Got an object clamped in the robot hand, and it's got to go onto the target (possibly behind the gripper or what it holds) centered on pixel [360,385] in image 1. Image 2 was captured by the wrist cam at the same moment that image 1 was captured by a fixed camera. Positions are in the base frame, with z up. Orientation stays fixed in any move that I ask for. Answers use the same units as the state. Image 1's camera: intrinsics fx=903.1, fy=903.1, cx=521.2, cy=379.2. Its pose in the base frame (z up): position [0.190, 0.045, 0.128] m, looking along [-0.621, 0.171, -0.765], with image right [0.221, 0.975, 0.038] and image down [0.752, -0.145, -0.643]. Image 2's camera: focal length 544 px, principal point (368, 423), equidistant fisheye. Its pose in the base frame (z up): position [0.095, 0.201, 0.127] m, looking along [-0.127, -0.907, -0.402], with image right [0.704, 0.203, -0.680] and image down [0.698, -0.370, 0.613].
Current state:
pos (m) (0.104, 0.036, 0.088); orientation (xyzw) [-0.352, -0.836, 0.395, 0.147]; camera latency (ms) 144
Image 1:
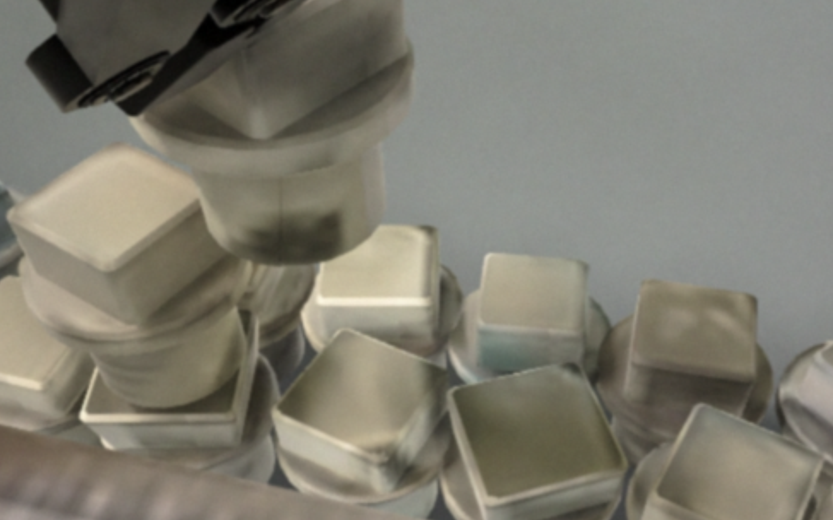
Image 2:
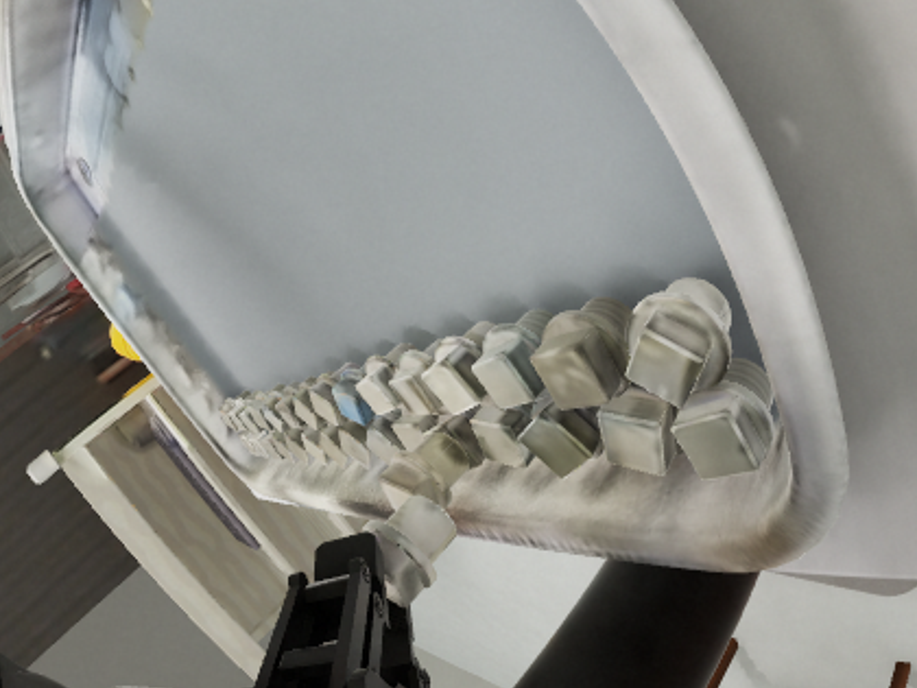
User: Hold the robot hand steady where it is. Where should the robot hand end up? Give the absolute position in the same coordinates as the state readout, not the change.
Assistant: (0.104, 0.036, 0.088)

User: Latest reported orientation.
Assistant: [-0.352, -0.836, 0.395, 0.147]

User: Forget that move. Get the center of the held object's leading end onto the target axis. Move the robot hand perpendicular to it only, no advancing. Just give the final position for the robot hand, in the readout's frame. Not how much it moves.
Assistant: (0.103, 0.040, 0.088)
